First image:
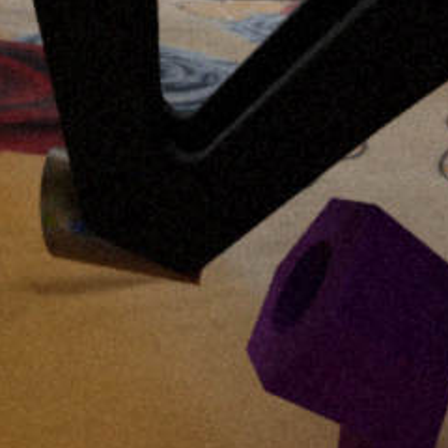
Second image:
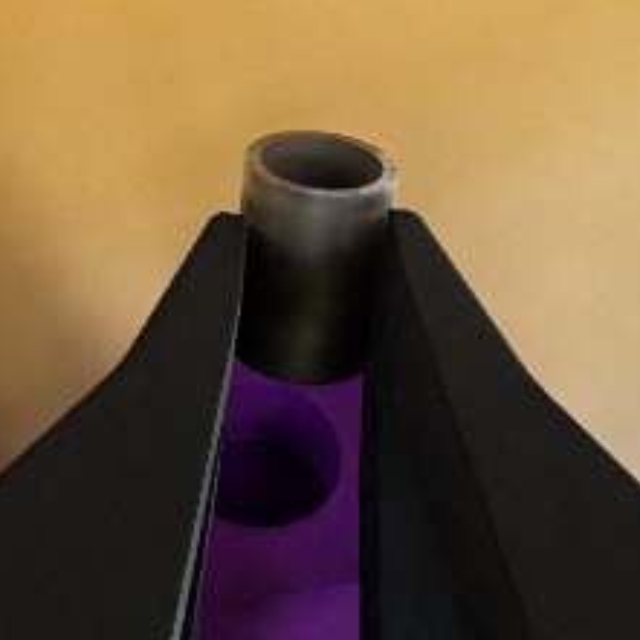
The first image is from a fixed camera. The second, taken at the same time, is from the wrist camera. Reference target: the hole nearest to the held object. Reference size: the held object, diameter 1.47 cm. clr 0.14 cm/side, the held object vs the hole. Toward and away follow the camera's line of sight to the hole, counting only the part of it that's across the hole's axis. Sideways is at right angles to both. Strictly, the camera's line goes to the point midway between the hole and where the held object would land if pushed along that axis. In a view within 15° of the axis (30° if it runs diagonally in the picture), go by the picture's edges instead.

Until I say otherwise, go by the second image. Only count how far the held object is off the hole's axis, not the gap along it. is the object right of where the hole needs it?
yes

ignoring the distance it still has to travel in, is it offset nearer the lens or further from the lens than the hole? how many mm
further from the lens, 2 mm

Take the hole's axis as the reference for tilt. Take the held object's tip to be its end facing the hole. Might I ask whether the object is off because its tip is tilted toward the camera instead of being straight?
Yes
